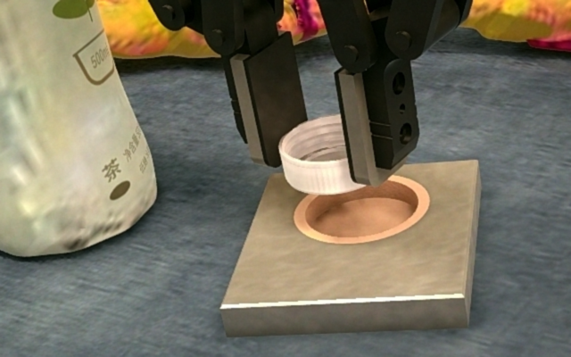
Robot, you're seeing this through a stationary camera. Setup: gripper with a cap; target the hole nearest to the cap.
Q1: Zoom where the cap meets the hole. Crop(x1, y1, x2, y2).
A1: crop(180, 67, 470, 357)
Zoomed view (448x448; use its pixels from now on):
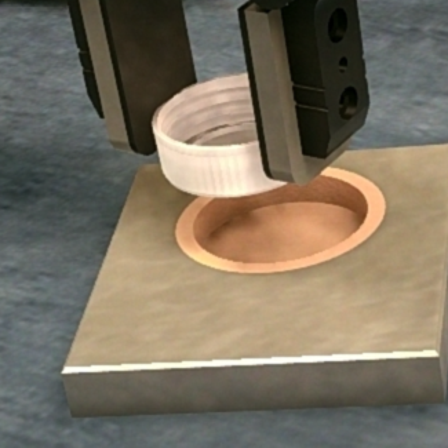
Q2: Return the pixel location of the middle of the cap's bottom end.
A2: (242, 160)
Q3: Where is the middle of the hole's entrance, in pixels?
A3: (279, 217)
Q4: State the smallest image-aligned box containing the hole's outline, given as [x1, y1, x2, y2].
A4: [193, 173, 368, 263]
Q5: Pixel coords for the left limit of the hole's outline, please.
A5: (192, 231)
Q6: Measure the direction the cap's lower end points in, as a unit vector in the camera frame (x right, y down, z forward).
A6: [0.16, 0.87, 0.46]
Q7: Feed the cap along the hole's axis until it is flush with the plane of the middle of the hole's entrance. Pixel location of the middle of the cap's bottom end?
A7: (256, 238)
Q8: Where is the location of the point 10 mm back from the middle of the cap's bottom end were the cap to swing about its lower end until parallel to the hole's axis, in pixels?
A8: (234, 115)
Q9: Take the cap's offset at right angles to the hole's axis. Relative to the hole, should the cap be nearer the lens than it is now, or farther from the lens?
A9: Farther
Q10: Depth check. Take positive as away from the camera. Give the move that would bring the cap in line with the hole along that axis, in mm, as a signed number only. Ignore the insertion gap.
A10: +7.3
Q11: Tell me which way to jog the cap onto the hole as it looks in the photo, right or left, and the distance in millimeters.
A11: Right, 5.5 millimeters
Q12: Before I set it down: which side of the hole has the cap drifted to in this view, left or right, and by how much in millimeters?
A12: Left, 5.5 millimeters
